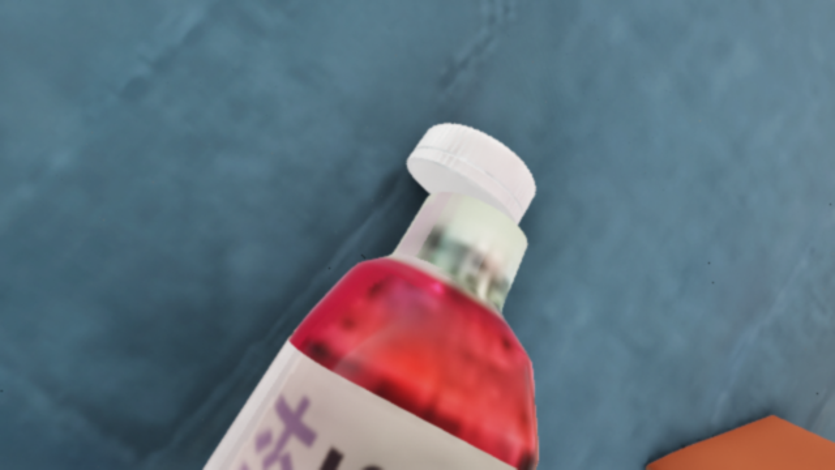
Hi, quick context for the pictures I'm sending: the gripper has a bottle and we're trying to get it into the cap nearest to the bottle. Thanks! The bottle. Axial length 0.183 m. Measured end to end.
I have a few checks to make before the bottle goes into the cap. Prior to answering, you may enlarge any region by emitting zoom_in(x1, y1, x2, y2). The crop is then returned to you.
zoom_in(260, 30, 680, 450)
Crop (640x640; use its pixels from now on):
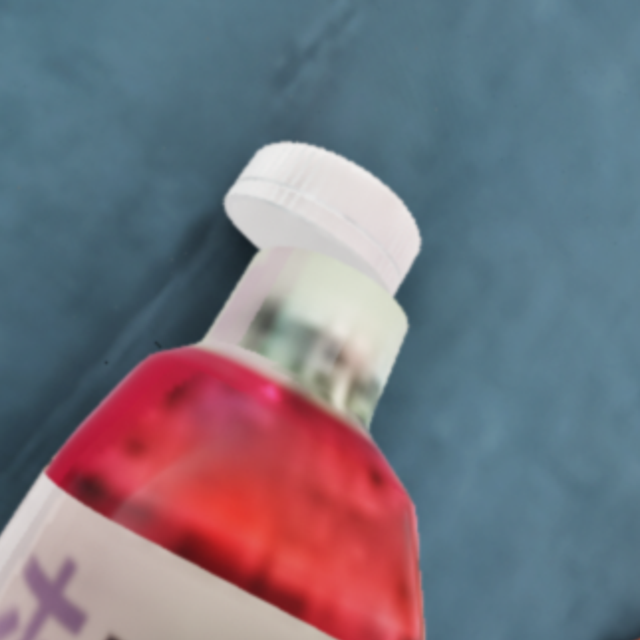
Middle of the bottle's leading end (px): (326, 296)
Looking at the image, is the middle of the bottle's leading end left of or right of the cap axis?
Right
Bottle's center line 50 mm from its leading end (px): (202, 538)
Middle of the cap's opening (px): (304, 253)
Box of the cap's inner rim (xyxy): [232, 199, 381, 300]
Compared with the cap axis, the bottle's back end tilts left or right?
Right
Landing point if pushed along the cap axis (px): (340, 274)
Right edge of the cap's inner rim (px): (378, 299)
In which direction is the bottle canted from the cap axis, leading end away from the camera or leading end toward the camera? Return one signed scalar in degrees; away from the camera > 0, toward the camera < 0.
10
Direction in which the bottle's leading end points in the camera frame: [0.48, -0.83, 0.27]
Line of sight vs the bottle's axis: 67°
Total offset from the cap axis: 8.7 mm
